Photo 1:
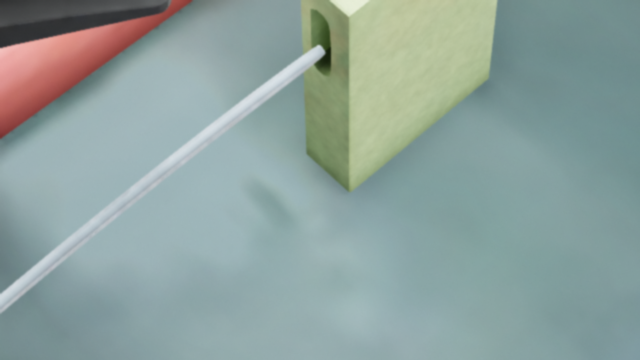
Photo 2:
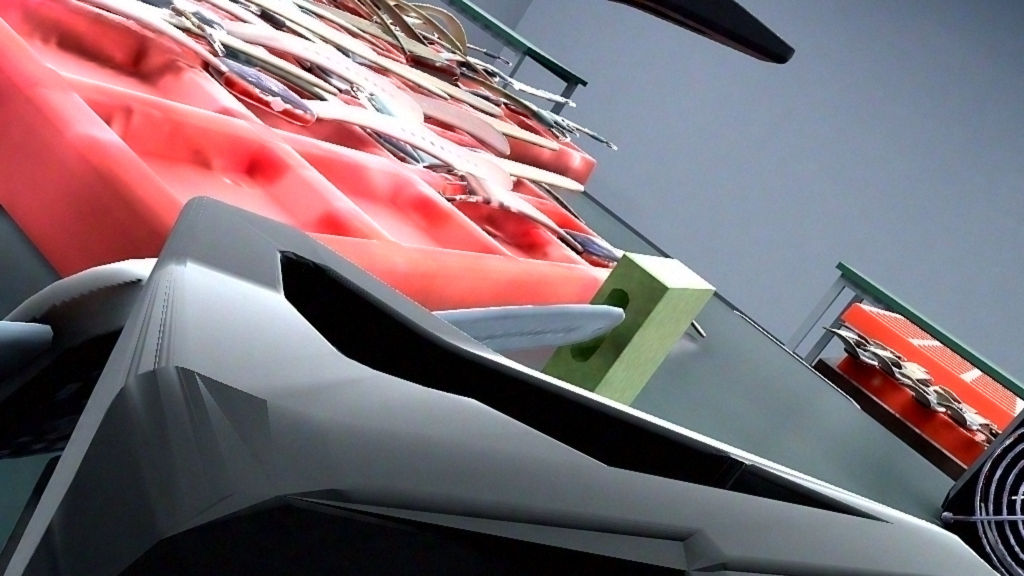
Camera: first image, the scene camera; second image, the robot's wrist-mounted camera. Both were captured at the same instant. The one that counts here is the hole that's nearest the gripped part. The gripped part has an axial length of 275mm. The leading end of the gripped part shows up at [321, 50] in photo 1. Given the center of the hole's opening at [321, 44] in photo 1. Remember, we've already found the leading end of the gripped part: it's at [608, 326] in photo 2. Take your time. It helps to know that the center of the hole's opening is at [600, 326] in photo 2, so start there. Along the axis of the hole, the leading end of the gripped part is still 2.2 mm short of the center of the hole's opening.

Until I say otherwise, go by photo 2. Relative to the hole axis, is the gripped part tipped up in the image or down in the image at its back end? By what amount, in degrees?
1 deg up
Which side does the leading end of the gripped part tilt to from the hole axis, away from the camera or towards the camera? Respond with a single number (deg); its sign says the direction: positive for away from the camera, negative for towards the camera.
0
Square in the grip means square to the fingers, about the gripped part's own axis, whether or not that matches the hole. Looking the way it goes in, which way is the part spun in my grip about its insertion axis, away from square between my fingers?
Clockwise
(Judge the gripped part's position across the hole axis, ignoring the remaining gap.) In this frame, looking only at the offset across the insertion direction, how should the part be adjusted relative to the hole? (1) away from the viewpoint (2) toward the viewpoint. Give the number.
1
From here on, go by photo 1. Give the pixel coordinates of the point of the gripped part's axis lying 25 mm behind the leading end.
[241, 112]
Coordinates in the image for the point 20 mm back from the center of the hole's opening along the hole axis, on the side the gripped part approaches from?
[258, 93]
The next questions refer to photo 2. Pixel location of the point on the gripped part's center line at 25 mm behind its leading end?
[573, 327]
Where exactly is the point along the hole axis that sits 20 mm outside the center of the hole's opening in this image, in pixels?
[572, 328]
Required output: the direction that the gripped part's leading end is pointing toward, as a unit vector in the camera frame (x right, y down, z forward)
[0.45, 0.02, 0.89]
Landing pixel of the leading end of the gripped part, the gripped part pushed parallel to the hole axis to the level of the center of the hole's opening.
[611, 325]
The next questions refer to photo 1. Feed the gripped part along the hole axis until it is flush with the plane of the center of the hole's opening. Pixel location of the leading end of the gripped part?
[328, 45]
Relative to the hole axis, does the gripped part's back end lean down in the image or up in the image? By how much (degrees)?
0 deg
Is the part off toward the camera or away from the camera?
toward the camera
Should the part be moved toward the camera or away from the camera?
away from the camera
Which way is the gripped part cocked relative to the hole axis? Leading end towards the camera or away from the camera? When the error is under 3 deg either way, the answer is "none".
none
